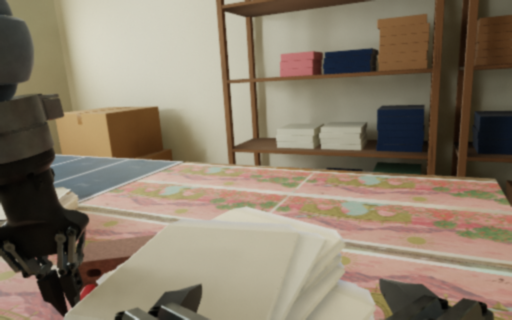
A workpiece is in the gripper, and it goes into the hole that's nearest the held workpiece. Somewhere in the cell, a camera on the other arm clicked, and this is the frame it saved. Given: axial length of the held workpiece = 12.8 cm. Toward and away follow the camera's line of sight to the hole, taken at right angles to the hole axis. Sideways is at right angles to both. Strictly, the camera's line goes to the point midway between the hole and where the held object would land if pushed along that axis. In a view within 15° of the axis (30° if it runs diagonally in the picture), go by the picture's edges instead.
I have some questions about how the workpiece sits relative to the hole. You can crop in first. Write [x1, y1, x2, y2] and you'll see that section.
[30, 220, 130, 320]
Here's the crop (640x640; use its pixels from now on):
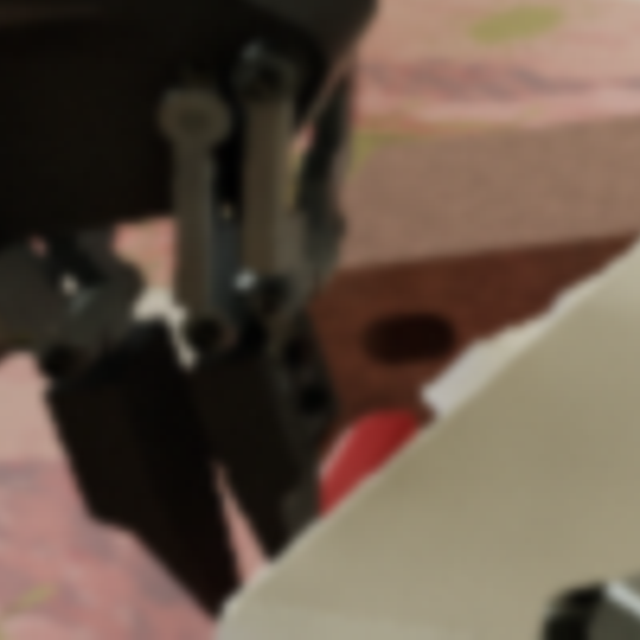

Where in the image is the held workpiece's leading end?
(392, 416)

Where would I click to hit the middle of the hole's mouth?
(408, 339)

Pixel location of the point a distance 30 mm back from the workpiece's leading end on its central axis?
(337, 501)

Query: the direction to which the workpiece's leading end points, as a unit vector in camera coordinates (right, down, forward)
[-0.09, -0.21, 0.97]

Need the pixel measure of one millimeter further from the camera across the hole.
4.4

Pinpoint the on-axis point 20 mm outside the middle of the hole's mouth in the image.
(376, 390)

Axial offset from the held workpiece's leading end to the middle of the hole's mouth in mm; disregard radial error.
10.4 mm

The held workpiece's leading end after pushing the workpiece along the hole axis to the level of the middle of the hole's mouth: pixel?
(408, 389)

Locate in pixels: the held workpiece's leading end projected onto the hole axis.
(392, 365)

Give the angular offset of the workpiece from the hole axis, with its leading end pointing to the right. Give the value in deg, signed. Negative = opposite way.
1

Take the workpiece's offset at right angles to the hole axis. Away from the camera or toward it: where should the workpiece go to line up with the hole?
Toward it
